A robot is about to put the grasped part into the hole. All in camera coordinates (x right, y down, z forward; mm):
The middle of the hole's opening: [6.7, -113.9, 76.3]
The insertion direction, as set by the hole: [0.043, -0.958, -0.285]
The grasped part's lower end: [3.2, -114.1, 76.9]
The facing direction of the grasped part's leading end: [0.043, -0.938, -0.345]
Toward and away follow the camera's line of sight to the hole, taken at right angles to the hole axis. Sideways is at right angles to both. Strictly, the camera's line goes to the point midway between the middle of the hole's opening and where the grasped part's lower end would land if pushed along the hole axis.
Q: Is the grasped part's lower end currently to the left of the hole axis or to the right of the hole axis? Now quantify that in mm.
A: 3.5 mm left
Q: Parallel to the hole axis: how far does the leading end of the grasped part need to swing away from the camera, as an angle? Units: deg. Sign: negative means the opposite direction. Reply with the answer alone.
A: 3.6
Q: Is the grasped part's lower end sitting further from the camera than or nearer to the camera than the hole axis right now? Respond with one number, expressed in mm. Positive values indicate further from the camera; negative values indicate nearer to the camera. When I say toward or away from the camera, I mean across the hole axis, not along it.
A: 0.6
